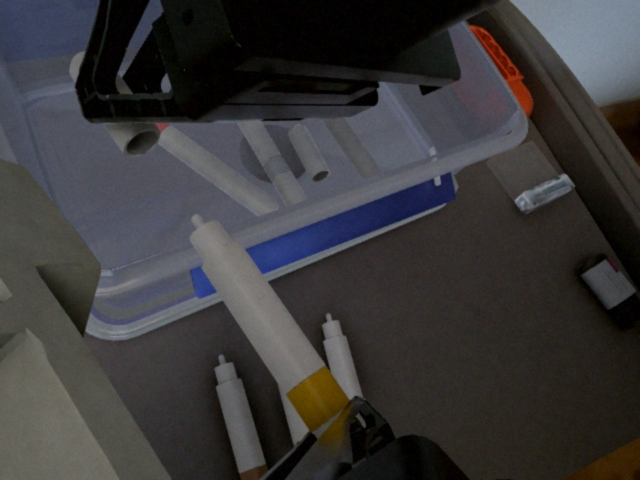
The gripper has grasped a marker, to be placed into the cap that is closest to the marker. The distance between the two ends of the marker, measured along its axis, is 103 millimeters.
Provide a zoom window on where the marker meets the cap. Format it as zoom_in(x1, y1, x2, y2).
zoom_in(60, 40, 330, 310)
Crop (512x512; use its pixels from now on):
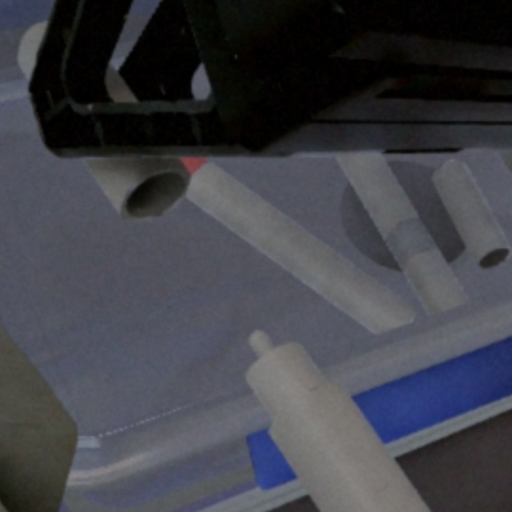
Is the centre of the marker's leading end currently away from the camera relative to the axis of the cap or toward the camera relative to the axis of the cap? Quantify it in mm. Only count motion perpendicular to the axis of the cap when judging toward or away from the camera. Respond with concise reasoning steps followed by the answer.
Leading end at x=253, y=332, cap at x=155, y=195
Gap along the axis ≈ 31.8 mm
Pushed straight in, it lands at x=152, y=188
Its miss has a component of 7.1 px toward the camera
Scale that way ≈ 3.25 px/mm
Offset = 7.1 / 3.25 = 2.2 mm
So: toward, 2.2 mm
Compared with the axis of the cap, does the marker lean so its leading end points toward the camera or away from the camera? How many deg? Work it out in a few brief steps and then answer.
If it were straight, the marker would be seen about 67° from end-on
It's seen about 66° from end-on
Its tail end leans 67 - 66 = 1° toward the camera, so its leading end points away from the camera
So: away, 1 deg
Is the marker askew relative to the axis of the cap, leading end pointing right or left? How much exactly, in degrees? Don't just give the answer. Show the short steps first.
Leading end at x=253, y=332
30 mm back along its center line: x=354, y=481
If it were straight, that would be at x=357, y=480
The difference has a component of 2.9 px left
At about 6.53 px/mm, that's 2.9 / 6.53 = 0.4 mm
Its tail end leans asin(0.4 / 30) = 1° that way, so its leading end points right
So: right, 1 deg
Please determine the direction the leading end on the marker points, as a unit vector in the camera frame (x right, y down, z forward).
[-0.58, -0.78, 0.24]
